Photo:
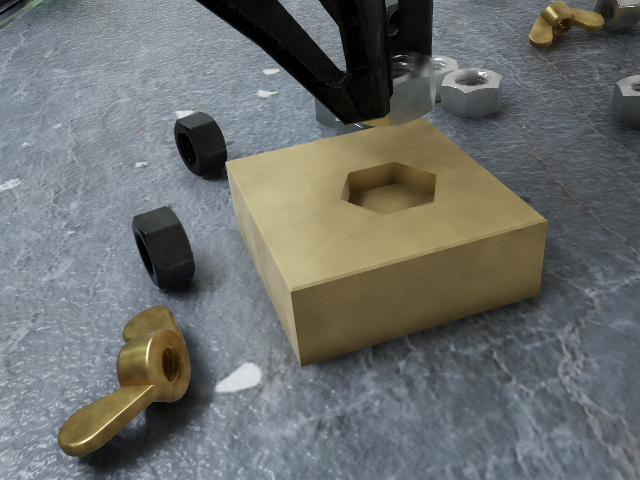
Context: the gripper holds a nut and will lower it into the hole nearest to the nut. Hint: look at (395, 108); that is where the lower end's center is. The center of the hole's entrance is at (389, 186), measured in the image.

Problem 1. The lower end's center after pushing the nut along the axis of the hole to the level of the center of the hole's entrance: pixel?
(396, 157)
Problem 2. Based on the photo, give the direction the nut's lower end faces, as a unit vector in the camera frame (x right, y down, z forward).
[0.22, 0.79, 0.57]
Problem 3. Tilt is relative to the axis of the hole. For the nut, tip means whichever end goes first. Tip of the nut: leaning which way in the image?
Right
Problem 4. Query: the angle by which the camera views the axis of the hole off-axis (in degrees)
60.2
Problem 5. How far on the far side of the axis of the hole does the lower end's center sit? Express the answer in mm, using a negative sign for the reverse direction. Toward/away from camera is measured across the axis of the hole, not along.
+18.1
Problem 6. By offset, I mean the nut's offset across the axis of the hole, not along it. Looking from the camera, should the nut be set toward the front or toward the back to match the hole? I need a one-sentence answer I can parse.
It should be set toward the front.
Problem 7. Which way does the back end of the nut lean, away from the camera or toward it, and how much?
Toward the camera, 2.3 degrees.
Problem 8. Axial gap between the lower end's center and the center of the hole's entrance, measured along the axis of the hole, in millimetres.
16.3 mm
